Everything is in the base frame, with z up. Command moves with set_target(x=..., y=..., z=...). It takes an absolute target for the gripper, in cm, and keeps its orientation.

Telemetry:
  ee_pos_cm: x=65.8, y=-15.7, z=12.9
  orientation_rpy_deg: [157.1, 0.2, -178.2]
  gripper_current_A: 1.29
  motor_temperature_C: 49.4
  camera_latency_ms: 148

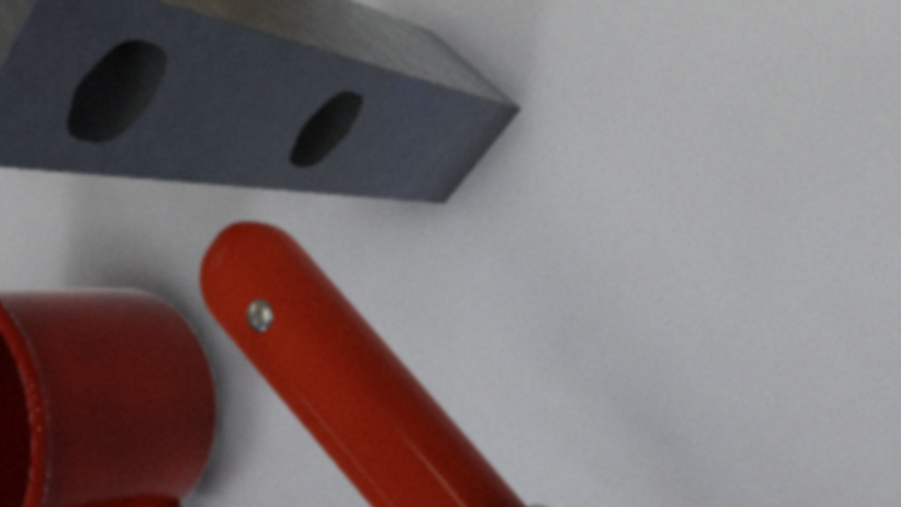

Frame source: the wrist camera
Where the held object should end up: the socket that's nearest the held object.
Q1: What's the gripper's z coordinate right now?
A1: 12.9 cm
